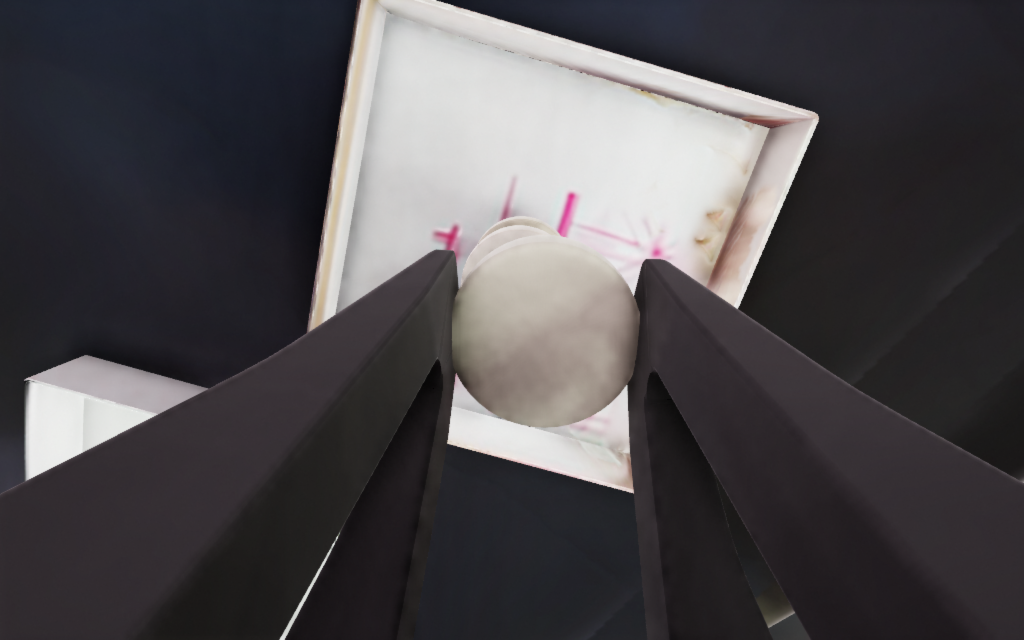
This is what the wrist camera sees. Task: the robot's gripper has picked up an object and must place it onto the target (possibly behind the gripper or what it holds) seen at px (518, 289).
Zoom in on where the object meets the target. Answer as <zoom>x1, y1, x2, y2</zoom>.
<zoom>390, 100, 750, 460</zoom>
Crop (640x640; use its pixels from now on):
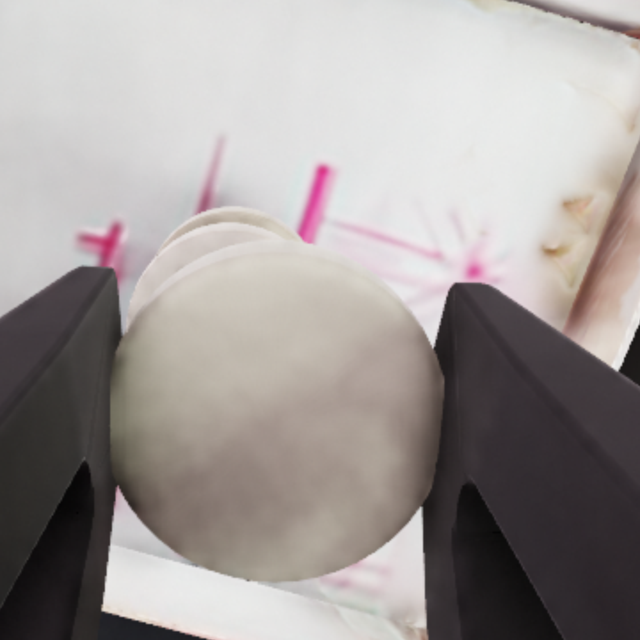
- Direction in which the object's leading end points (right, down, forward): [0.06, -0.27, 0.96]
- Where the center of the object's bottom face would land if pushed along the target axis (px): x=268, y=314
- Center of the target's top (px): x=228, y=336
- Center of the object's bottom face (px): x=272, y=391
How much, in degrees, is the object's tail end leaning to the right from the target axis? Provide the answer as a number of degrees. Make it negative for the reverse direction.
0
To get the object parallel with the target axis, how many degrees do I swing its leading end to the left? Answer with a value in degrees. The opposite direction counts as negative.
0
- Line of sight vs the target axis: 13°
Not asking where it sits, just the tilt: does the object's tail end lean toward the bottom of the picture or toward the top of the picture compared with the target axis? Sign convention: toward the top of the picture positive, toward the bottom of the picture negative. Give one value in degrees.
1
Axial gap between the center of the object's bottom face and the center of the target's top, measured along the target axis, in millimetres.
Hard to tell when looking along the axis: roughly 30 to 42 mm. A side view would help.
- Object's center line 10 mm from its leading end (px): x=273, y=427
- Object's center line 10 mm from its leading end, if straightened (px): x=274, y=429
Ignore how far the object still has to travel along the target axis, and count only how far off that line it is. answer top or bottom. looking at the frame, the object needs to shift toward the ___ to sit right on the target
bottom
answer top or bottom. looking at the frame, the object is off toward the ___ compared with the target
top
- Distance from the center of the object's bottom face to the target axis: 5.7 mm
